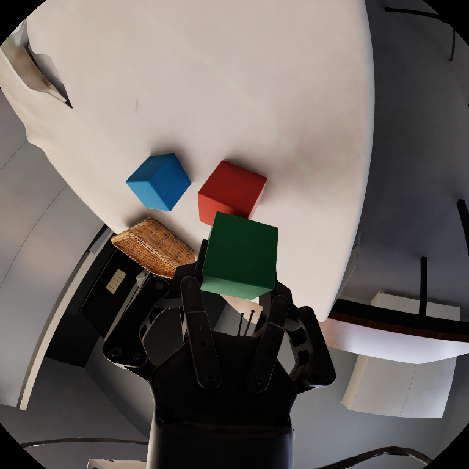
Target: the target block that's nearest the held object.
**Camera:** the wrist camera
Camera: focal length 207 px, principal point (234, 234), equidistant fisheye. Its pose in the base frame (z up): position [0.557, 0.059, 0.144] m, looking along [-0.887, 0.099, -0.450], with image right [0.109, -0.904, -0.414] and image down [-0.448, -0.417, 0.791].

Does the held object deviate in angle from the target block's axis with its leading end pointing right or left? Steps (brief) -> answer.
Leading end at (240, 233)
30 mm back along its center line: (235, 265)
If it were straight, that would be at (225, 262)
The difference has a component of 10.0 px right
At about 1.26 px/mm, that's 10.0 / 1.26 = 7.9 mm
Its back end leans asin(7.9 / 30) = 15° that way, so its leading end points left
Answer: left
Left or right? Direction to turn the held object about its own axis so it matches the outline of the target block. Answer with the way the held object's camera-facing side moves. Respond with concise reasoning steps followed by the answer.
Across its leading end, its midline runs from (211, 225) to (267, 240)
Matched to the target block, that would run from (211, 227) to (268, 238)
So it's rolled about 7° right
Answer: left
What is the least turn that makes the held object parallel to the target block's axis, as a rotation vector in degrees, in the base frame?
[-16, -2, 0]
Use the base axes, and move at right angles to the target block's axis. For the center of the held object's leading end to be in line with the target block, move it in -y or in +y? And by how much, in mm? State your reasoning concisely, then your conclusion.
Move right ≈ -21.8 mm, along [-0.16, -0.99, 0.00]
Move away from the camera ≈ 16.0 mm, along [-0.99, 0.16, 0.00]
y: -21.8 × -0.99 + 16.0 × 0.16 = 24.1 mm
Answer: +y, 24.1 mm
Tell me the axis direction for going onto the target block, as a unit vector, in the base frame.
[0.00, 0.00, -1.00]
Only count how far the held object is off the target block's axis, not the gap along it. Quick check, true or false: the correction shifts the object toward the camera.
False
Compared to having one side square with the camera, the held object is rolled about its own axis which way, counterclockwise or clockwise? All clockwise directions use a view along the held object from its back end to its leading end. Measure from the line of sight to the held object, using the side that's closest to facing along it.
clockwise
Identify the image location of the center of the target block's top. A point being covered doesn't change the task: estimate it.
(220, 218)
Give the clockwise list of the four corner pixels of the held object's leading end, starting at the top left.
(216, 209), (279, 227), (258, 250), (208, 238)
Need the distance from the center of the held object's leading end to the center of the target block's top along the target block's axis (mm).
11.9 mm
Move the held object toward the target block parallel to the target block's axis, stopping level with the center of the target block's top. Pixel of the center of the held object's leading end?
(245, 222)
